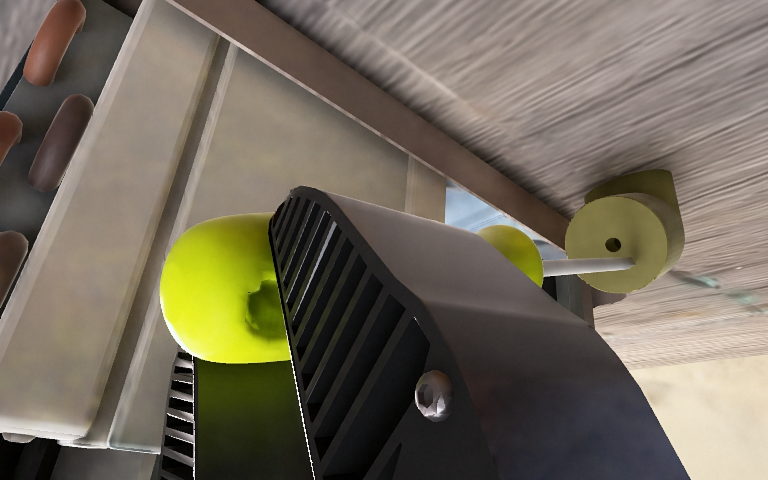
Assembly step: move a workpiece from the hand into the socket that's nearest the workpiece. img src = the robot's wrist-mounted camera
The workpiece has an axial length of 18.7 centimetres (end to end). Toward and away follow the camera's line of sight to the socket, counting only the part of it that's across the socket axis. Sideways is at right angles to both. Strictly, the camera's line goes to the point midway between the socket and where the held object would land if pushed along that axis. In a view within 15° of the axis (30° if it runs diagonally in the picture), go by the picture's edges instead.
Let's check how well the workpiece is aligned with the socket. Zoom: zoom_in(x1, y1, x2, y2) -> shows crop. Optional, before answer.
zoom_in(590, 200, 700, 310)
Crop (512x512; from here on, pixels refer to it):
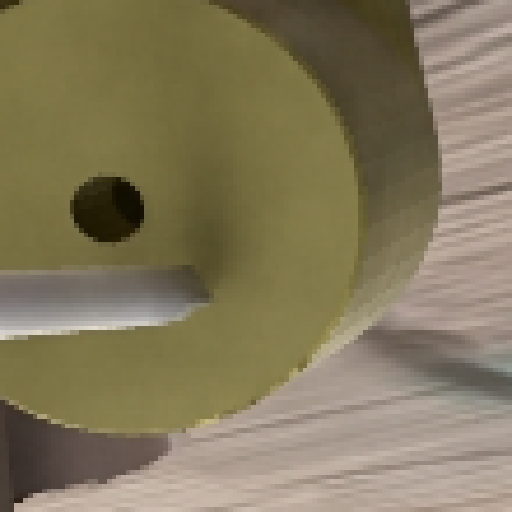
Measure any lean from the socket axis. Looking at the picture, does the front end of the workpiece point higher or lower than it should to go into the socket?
lower
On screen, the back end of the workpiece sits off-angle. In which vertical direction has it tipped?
Up
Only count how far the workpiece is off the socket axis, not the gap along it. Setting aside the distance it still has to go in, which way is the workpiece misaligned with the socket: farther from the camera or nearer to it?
Nearer
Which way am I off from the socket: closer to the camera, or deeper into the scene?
Closer to the camera.
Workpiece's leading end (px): (202, 292)
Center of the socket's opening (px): (107, 209)
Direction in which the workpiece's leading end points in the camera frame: [0.71, 0.01, 0.71]
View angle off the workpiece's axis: 19 deg
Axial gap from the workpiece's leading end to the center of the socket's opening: 0.7 mm
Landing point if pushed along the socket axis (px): (204, 290)
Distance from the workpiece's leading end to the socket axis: 10.7 mm
